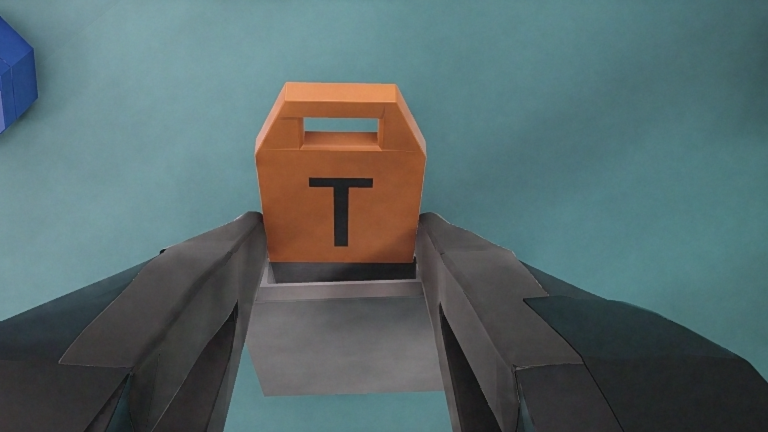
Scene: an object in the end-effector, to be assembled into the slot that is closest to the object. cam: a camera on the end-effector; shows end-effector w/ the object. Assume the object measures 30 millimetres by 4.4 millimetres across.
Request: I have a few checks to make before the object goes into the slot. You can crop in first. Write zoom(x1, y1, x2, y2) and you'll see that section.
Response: zoom(190, 70, 490, 370)
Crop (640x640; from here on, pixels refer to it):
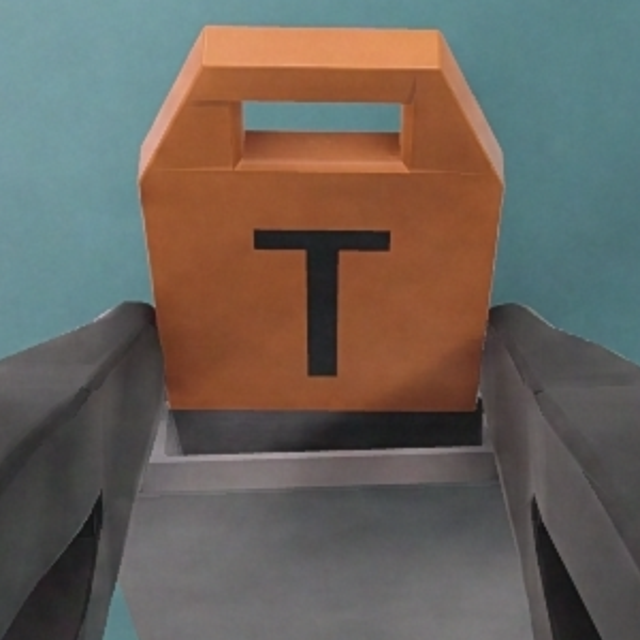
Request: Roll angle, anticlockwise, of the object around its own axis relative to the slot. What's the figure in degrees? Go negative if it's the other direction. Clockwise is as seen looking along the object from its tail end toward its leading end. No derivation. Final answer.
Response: 0
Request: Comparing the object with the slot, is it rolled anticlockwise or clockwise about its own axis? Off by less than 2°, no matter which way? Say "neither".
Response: neither
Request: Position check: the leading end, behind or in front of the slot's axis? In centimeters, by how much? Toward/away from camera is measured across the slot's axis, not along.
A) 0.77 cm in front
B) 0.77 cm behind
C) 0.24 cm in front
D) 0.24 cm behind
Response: D
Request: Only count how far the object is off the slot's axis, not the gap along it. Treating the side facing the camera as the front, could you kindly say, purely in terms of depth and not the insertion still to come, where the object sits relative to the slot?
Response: Behind it
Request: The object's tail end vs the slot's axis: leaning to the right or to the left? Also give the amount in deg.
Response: right, 4°
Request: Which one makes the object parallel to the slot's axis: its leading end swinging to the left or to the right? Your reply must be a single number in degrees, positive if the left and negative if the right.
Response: -4
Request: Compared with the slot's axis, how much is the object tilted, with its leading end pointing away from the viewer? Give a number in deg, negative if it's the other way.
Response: 1
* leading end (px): (323, 393)
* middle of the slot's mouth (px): (324, 426)
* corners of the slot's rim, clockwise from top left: (168, 407), (482, 396), (485, 446), (164, 456)
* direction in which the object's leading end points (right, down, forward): [-0.04, 0.59, 0.81]
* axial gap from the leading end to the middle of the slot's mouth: 0.23 cm
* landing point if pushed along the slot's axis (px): (324, 406)
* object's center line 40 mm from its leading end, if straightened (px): (288, 112)
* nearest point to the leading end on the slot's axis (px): (323, 413)
